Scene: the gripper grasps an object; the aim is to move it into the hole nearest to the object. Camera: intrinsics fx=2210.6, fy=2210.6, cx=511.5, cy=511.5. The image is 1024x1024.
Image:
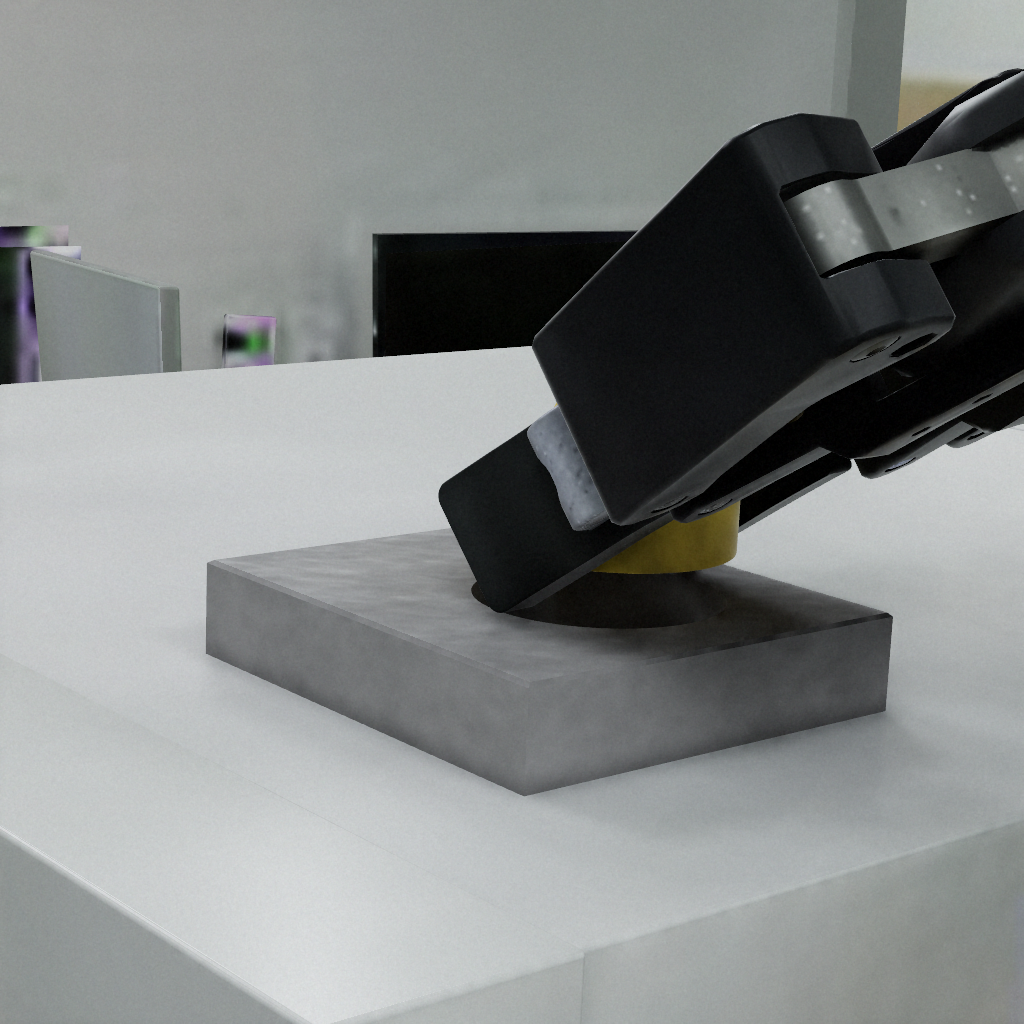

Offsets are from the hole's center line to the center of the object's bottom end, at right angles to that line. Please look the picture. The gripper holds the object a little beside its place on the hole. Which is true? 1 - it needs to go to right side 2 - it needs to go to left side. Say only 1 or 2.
2

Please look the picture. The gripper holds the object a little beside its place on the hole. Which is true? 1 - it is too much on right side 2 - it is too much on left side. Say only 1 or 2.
1

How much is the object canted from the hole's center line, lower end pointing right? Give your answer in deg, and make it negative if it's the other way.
0

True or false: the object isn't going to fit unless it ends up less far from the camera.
False
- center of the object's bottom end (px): [612, 545]
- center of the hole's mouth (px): [598, 594]
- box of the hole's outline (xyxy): [471, 564, 727, 628]
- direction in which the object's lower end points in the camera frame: [-0.05, 0.98, 0.20]
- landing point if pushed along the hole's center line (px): [610, 597]
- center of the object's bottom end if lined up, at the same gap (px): [601, 543]
